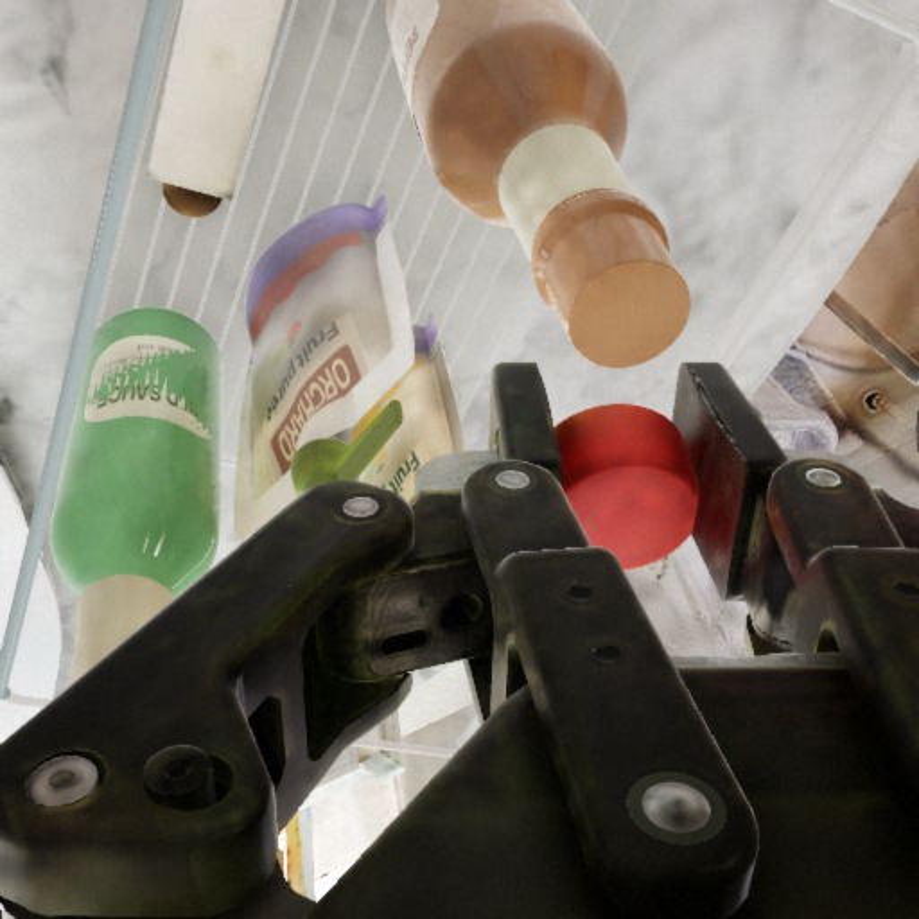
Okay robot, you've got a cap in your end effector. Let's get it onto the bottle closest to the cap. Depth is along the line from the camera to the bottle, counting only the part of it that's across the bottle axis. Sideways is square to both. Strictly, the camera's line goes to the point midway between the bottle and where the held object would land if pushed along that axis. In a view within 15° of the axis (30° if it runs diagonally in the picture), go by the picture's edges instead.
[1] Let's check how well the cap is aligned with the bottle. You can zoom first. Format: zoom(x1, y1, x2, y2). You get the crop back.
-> zoom(360, 180, 730, 550)
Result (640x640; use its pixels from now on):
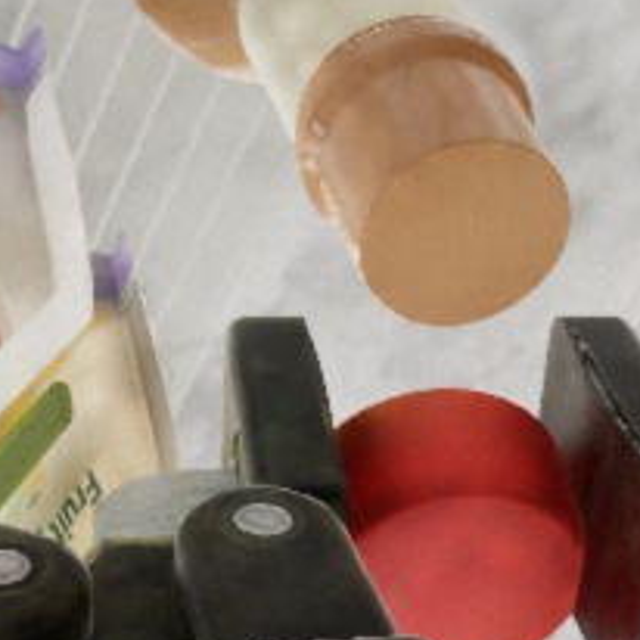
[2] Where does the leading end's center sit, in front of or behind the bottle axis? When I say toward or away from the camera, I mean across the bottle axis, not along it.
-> behind
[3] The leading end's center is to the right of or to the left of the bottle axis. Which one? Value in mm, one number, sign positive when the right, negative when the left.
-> -13.1
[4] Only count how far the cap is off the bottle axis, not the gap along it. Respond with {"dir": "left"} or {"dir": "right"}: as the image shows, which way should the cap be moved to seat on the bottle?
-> {"dir": "right"}
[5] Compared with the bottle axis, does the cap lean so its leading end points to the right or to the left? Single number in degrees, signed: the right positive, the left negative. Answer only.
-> 8
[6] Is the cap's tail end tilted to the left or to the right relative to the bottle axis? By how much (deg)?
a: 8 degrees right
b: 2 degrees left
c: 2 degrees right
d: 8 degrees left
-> d
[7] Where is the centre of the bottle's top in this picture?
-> (464,237)
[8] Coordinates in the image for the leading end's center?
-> (428,491)
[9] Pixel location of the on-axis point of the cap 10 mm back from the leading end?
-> (442,570)
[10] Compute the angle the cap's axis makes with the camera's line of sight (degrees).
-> 45
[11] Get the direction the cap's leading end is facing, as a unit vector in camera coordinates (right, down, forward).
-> [-0.03, -0.69, 0.72]
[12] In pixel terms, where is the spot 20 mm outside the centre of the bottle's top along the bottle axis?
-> (521,350)
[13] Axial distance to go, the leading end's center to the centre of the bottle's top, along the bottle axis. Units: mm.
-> 30.7 mm
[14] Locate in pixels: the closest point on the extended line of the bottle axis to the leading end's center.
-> (556,420)
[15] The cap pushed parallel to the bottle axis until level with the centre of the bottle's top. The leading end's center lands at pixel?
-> (353,303)
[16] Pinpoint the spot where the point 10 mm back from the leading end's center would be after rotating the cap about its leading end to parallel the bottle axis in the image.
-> (457,565)
